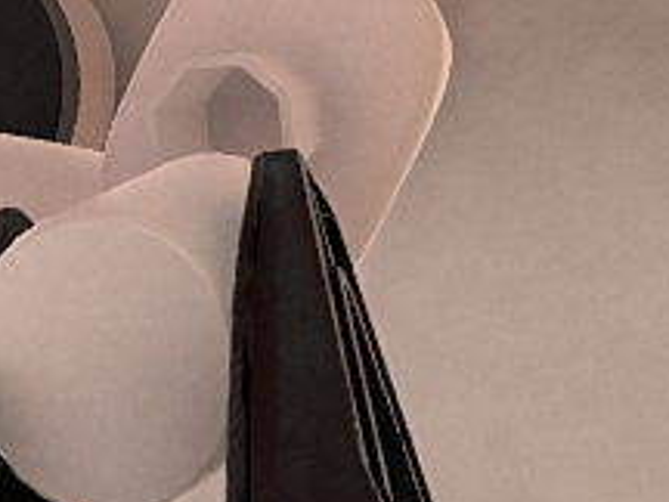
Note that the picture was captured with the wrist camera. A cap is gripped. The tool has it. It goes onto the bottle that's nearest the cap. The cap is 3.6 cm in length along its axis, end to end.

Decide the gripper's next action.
Tilt the cap's tail end 3.7° right and 2.4° up in the image, pivoting on its leading end. Move the cap 3.7 mm left and 14.2 mm up in the image. Then slide it straight on.
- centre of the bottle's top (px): [218, 131]
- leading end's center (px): [214, 272]
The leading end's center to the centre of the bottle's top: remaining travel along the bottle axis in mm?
Hard to tell when looking along the axis: probably 15 to 33 mm. A side view would settle it.
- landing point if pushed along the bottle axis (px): [246, 245]
